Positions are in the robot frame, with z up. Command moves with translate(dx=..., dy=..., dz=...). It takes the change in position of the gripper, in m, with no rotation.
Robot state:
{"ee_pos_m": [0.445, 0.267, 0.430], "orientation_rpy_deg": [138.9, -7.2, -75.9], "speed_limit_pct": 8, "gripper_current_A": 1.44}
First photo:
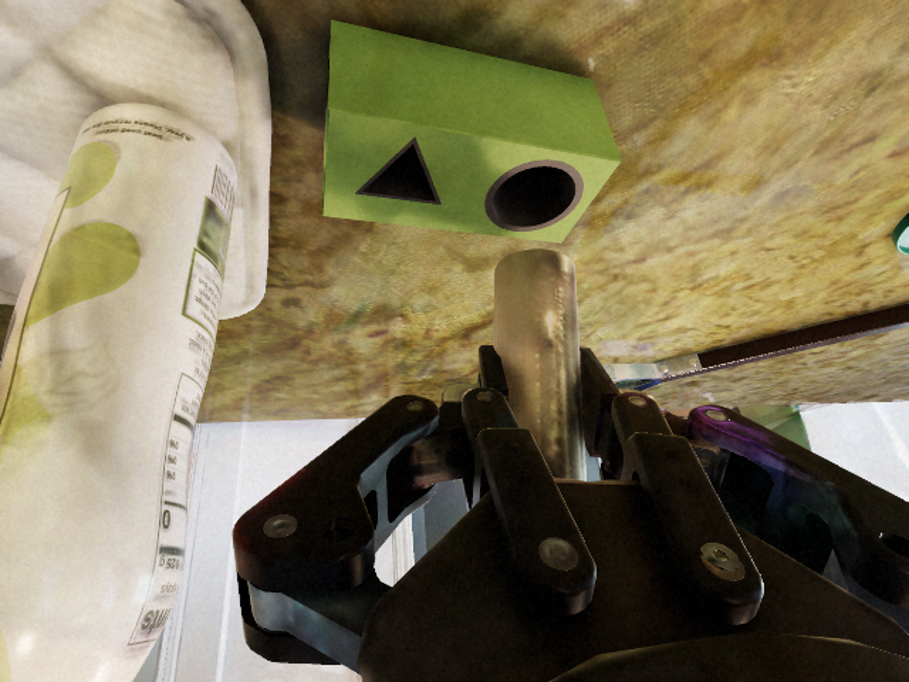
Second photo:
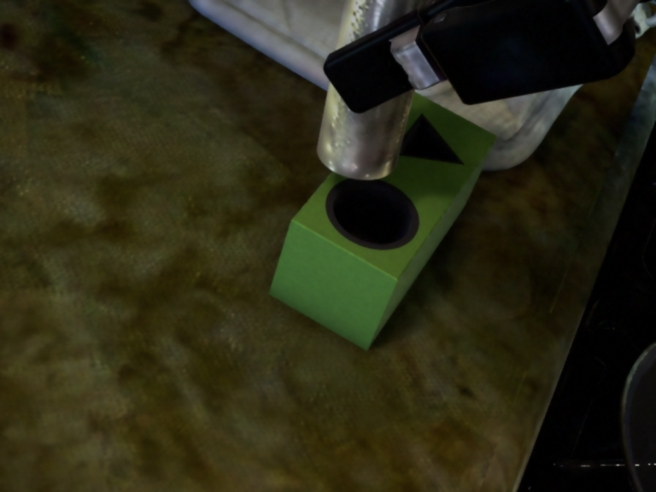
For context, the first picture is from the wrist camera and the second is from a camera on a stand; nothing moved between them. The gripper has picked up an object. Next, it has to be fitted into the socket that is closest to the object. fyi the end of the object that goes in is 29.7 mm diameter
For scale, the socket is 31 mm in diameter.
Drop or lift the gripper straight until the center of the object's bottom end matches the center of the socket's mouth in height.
translate(dx=0.000, dy=0.000, dz=-0.023)
